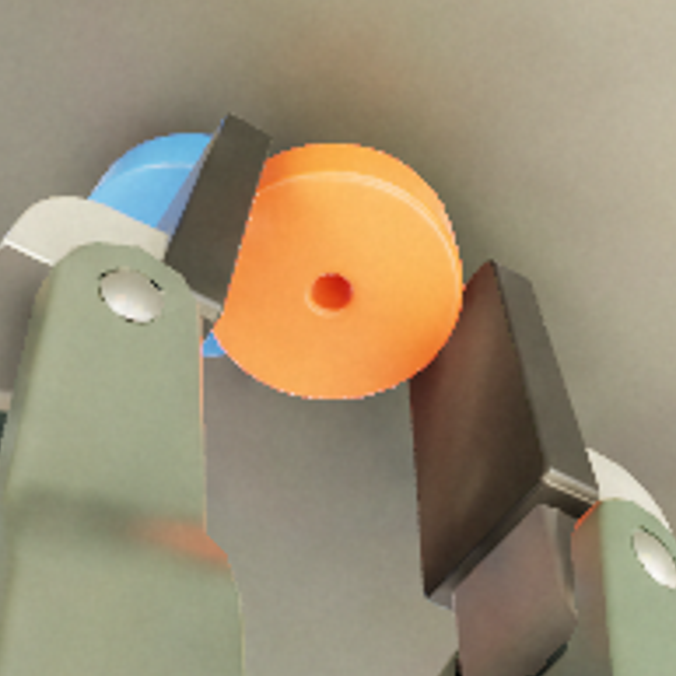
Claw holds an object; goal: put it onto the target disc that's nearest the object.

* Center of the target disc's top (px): (190, 267)
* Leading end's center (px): (332, 253)
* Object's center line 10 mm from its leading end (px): (331, 295)
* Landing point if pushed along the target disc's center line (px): (333, 245)
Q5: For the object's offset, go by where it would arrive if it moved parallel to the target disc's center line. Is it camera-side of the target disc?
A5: Yes.
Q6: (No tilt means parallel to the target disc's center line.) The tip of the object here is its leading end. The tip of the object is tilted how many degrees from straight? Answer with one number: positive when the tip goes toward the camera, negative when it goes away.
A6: -3.2°
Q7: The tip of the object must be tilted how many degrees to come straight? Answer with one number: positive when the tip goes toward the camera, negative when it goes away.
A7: +3.2°
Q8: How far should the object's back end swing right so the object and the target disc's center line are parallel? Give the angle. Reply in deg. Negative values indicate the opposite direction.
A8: -1.4
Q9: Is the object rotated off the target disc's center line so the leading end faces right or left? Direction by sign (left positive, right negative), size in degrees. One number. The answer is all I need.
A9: 1.4
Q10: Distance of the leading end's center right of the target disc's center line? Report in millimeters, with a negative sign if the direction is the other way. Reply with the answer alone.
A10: 19.5
